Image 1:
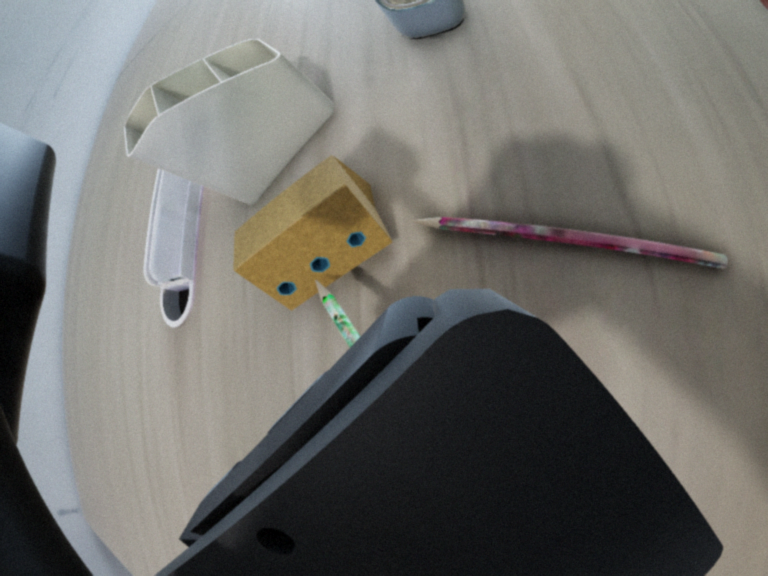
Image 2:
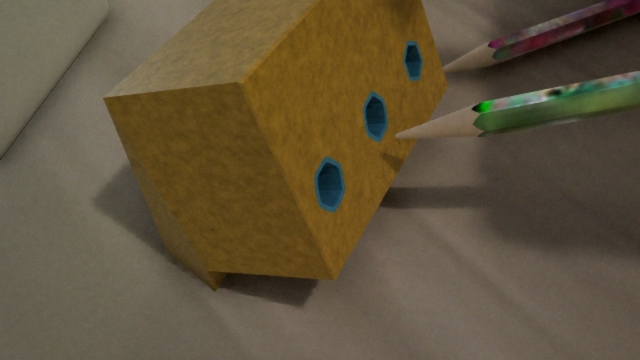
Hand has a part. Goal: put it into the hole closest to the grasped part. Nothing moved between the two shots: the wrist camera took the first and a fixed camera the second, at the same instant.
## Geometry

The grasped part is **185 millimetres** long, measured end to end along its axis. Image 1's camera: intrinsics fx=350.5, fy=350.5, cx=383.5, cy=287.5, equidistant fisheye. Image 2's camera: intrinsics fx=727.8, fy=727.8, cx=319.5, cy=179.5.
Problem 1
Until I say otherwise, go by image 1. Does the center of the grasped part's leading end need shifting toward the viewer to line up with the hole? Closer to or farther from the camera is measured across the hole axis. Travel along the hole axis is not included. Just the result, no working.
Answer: Yes

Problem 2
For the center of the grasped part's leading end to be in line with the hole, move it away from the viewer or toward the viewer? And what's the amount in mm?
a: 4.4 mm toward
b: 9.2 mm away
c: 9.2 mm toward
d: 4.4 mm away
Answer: a

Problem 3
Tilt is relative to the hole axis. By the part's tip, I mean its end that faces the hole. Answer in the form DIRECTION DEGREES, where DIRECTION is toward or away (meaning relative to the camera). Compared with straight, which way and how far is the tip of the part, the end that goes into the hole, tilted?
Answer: away 6

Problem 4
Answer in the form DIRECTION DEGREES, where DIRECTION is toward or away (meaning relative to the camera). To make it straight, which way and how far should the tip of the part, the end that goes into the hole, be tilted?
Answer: toward 6

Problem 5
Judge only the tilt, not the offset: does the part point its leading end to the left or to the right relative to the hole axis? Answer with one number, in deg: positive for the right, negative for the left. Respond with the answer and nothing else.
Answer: -12

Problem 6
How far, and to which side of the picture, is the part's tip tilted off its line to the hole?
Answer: 12° to the left
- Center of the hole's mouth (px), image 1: x=320, y=264
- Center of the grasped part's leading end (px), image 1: x=316, y=280
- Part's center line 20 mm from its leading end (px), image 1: x=329, y=301
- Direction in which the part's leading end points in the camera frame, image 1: [-0.48, -0.56, 0.68]
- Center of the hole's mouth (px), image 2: x=375, y=116
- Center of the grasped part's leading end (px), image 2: x=395, y=136
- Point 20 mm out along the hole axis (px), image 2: x=456, y=111
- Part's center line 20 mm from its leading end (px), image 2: x=485, y=119
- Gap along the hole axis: 7.0 mm
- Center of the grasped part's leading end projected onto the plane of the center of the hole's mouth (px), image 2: x=368, y=137
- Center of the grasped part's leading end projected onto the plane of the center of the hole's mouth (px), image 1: x=314, y=272

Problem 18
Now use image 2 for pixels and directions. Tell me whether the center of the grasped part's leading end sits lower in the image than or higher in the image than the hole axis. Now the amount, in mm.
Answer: 4.7 mm lower

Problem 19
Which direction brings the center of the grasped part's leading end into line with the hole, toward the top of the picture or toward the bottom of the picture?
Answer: Up
